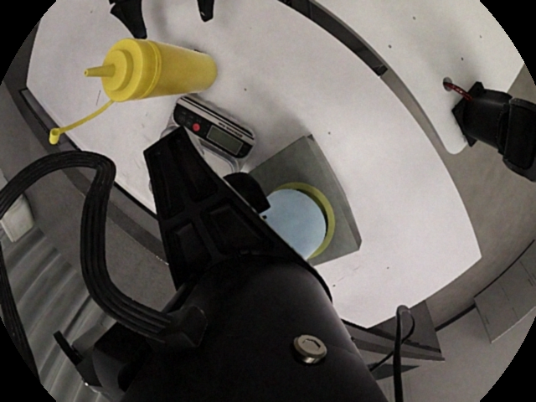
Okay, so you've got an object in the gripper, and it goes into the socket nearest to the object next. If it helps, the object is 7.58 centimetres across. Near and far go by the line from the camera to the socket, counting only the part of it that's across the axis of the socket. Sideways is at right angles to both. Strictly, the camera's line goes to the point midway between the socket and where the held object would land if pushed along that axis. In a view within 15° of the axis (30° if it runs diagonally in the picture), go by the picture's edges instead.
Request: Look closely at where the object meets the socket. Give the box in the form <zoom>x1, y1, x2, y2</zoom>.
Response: <zoom>240, 130, 390, 280</zoom>
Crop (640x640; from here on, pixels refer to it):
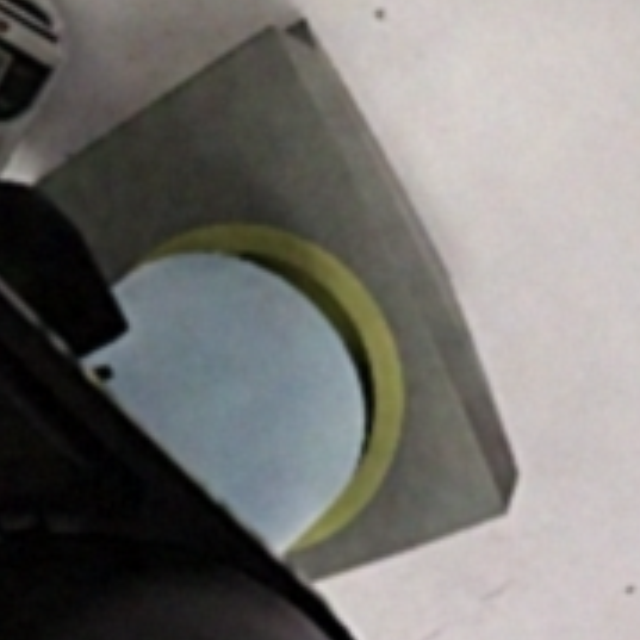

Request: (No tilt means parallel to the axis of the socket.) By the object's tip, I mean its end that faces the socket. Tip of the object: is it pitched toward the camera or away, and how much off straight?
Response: Toward, 9°

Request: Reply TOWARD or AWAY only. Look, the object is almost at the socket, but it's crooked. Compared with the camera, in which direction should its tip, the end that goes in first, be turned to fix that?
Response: AWAY

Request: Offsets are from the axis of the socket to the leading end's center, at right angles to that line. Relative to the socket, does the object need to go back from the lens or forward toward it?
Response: Back from the lens, 3.6 mm.
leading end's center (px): [216, 401]
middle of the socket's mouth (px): [234, 395]
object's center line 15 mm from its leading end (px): [187, 427]
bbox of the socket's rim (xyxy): [110, 251, 374, 531]
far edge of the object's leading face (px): [111, 442]
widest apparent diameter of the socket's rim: 283 px
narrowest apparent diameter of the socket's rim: 260 px
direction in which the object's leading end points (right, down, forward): [0.54, -0.32, 0.78]
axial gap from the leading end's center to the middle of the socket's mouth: 17.8 mm
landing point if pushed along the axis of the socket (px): [244, 388]
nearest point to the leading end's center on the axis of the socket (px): [205, 407]
